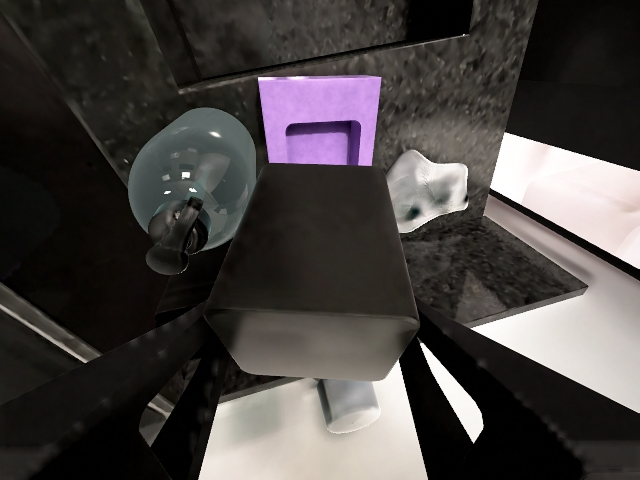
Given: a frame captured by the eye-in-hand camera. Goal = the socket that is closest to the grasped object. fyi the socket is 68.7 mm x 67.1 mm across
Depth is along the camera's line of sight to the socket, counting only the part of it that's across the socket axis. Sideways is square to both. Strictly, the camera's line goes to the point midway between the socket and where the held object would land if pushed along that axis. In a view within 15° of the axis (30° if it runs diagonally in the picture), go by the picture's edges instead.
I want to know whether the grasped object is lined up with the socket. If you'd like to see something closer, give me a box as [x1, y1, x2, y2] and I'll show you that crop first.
[120, 60, 490, 430]
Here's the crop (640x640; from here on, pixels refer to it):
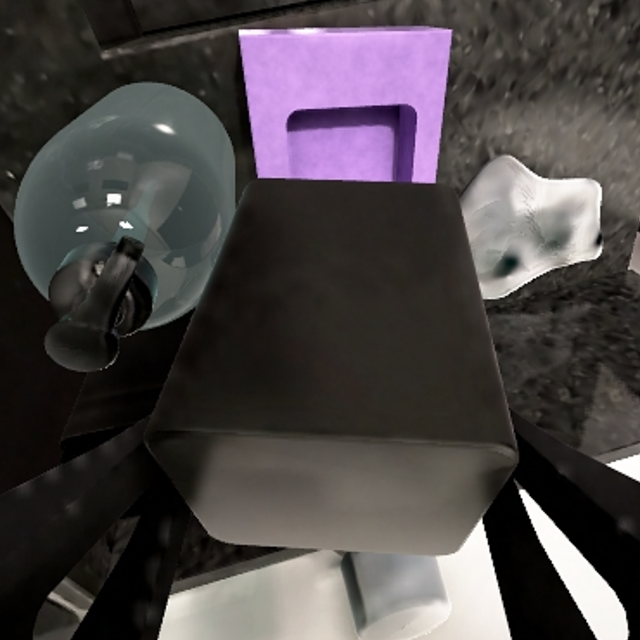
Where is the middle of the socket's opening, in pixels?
(353, 173)
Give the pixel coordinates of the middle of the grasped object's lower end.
(349, 263)
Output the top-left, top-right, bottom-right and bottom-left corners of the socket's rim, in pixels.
(284, 110), (418, 103), (408, 224), (295, 235)
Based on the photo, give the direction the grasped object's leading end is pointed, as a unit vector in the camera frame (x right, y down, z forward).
[0.05, -0.72, 0.69]
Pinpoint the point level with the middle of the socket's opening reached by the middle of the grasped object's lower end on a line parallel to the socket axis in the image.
(312, 176)
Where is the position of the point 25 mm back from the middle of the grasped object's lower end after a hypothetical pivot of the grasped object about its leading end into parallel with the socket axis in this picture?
(366, 301)
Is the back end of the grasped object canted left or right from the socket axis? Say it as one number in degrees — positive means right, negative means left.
-18
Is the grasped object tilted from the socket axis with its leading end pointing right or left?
Right
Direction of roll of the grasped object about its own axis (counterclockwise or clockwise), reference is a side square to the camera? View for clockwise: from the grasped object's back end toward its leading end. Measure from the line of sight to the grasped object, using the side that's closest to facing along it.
Counterclockwise
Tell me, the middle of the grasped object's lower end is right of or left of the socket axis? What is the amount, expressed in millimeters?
20.0 mm left
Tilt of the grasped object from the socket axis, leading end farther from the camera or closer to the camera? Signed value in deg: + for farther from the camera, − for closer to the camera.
-3
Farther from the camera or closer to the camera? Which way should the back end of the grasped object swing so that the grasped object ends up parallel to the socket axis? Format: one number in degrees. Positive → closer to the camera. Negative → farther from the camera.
3
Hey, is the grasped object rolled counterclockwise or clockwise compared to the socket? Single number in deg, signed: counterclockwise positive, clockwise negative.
0
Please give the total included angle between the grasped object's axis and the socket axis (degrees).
18
